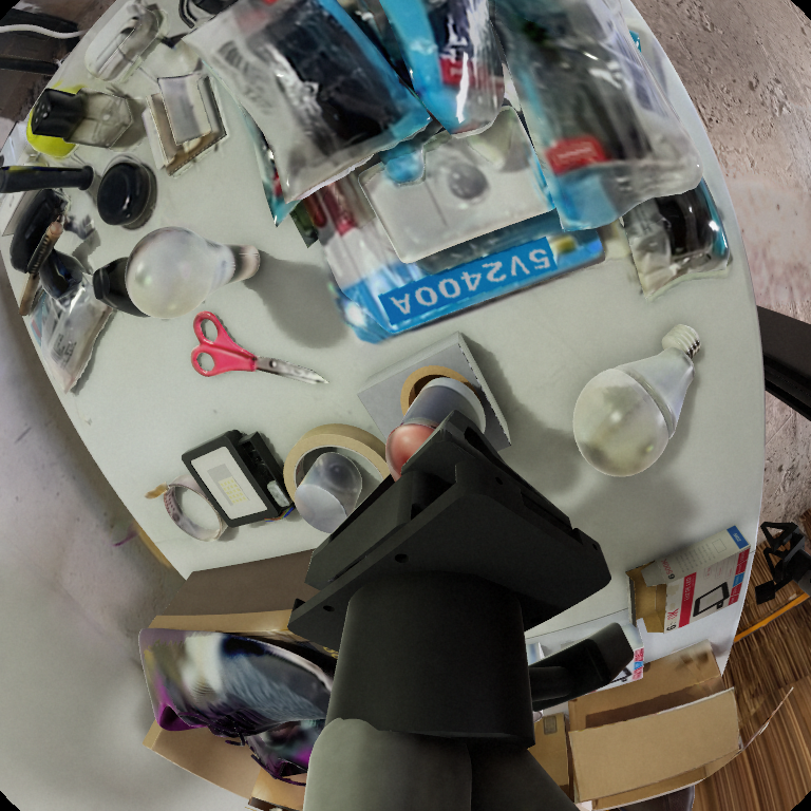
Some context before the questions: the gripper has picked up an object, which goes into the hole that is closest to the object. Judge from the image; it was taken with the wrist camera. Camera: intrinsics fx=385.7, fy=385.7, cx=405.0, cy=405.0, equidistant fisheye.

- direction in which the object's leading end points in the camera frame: [0.29, -0.34, 0.90]
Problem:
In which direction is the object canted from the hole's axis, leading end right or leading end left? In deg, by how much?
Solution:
9.0° right
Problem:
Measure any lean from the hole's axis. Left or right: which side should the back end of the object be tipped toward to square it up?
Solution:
Right
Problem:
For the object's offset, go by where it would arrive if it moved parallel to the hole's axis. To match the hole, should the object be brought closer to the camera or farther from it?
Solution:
Farther
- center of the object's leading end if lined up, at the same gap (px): x=441, y=418
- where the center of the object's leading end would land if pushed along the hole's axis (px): x=452, y=406
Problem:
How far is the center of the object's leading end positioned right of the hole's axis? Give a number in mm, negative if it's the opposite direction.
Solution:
6
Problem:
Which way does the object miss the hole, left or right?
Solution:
right
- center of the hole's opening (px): x=442, y=410
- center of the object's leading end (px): x=451, y=414
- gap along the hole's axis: 13 mm
